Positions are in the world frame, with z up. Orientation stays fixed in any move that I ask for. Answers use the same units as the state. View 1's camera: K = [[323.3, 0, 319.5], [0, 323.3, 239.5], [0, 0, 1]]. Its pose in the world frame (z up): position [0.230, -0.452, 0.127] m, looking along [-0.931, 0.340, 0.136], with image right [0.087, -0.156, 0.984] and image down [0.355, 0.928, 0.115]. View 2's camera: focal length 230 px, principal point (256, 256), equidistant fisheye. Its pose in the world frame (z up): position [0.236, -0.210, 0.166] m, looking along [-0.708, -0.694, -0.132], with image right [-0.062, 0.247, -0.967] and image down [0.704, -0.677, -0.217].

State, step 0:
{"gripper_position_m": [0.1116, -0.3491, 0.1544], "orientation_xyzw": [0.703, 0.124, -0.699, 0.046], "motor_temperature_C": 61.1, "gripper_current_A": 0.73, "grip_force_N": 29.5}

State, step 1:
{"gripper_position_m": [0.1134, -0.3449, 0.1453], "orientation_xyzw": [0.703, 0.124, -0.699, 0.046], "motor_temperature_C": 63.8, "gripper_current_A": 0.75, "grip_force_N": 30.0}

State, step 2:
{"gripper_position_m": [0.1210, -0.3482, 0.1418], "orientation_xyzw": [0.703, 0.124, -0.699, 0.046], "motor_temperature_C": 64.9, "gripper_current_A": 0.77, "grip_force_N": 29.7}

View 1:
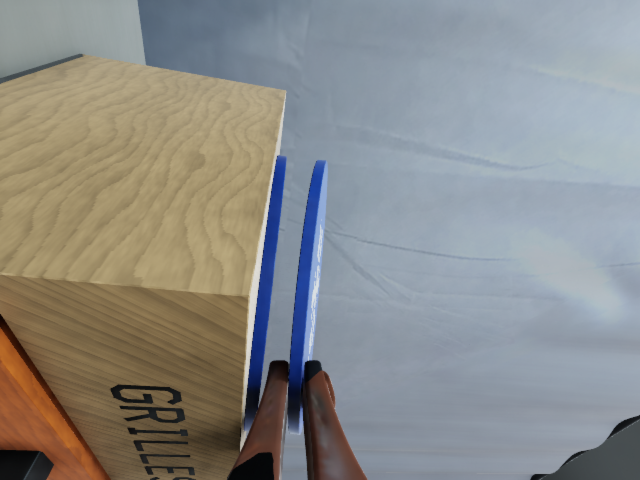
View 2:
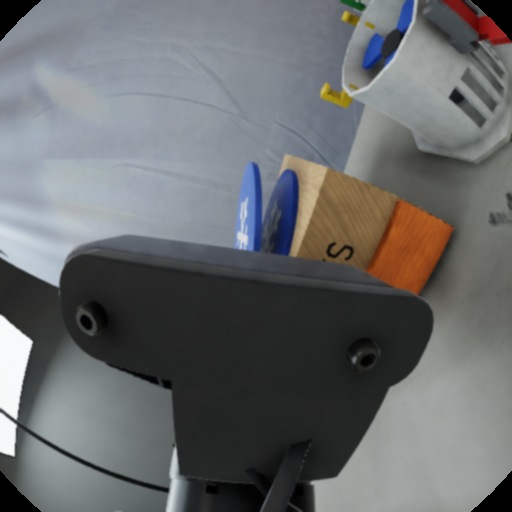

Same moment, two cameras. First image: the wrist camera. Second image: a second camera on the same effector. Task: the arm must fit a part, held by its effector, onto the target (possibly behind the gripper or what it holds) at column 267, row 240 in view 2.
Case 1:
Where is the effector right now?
[0.1210, -0.3482, 0.1418]
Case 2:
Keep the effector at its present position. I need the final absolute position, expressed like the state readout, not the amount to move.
[0.1210, -0.3482, 0.1418]
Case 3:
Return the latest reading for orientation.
[0.703, 0.124, -0.699, 0.046]
